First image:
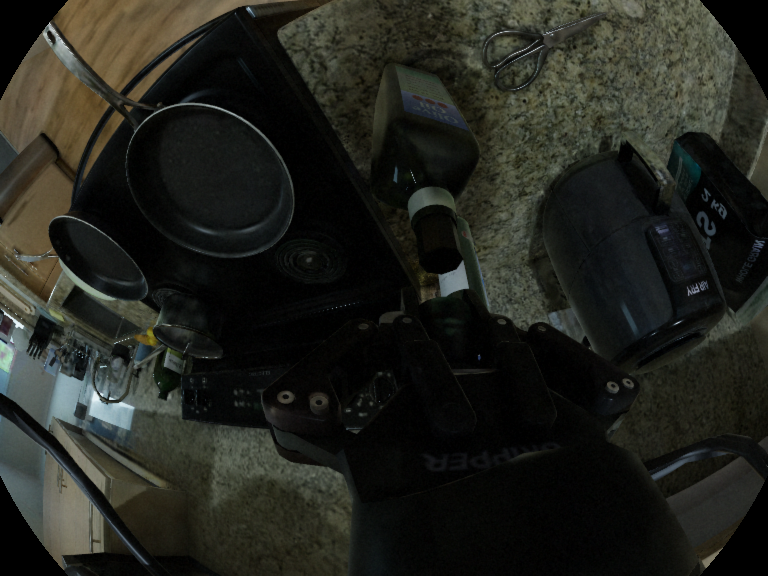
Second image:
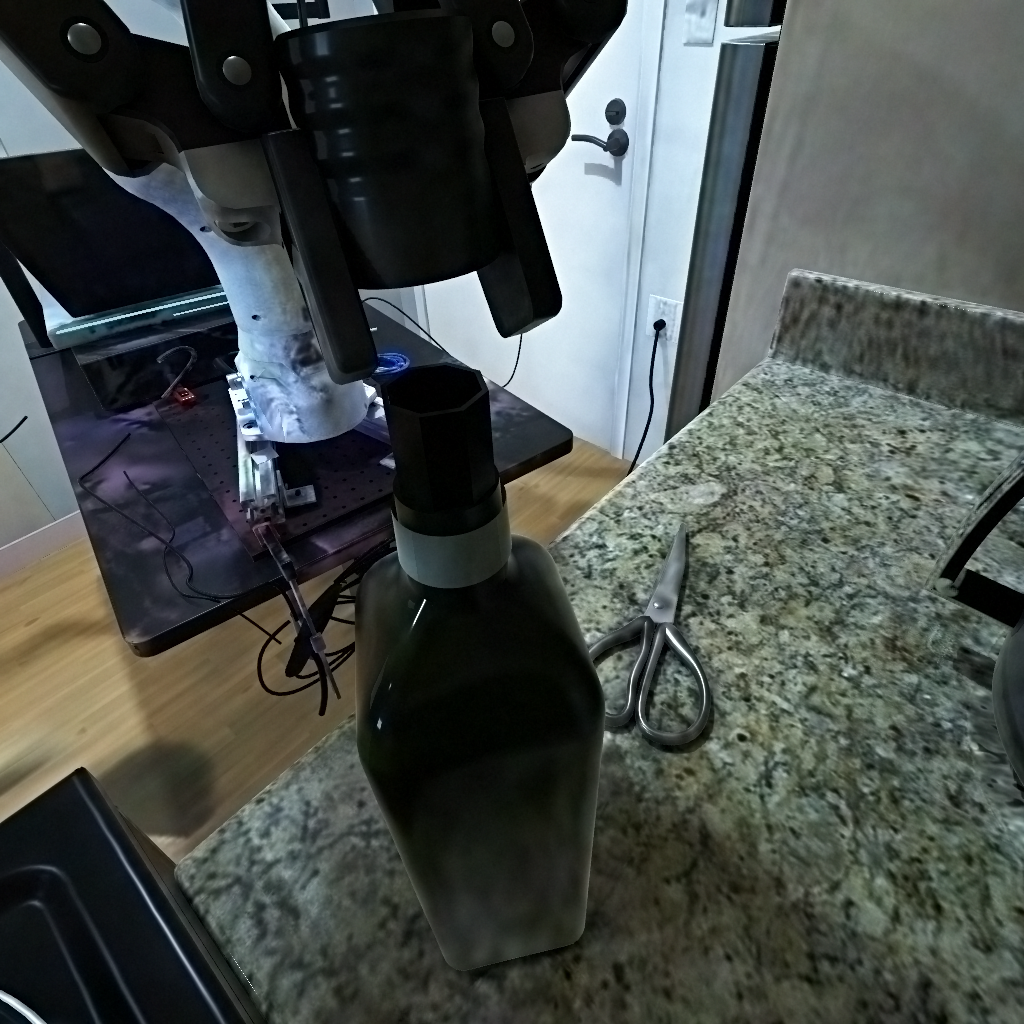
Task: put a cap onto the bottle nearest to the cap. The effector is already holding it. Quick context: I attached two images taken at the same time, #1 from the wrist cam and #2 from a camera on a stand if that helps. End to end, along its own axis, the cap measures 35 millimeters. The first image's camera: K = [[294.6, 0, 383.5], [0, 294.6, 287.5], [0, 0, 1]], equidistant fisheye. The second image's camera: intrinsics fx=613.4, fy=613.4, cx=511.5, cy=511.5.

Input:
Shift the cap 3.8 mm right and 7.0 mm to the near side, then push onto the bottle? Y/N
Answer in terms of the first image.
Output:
No. Swing the cap's tail end 7° to the far side, pivoting on its leading end. Then make that move, and guide it straight on.
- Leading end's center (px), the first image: (442, 314)
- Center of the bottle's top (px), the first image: (441, 261)
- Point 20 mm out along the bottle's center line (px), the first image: (445, 290)
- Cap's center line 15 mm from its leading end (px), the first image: (444, 338)
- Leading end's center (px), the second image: (418, 264)
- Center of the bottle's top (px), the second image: (433, 387)
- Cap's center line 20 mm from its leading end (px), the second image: (393, 140)
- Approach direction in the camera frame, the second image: [0.04, 0.76, 0.65]
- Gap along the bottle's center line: 30.2 mm
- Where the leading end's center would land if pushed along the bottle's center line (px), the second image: (437, 405)
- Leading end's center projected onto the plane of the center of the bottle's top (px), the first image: (436, 269)
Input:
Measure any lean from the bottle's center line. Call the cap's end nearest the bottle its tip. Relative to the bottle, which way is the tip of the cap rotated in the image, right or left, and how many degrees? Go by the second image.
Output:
Right, 4 degrees
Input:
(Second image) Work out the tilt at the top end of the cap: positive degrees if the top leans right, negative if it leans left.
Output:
-4°
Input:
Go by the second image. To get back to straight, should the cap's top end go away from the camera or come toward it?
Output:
Toward
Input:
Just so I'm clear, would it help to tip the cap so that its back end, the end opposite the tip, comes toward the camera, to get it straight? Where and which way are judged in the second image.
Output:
Yes
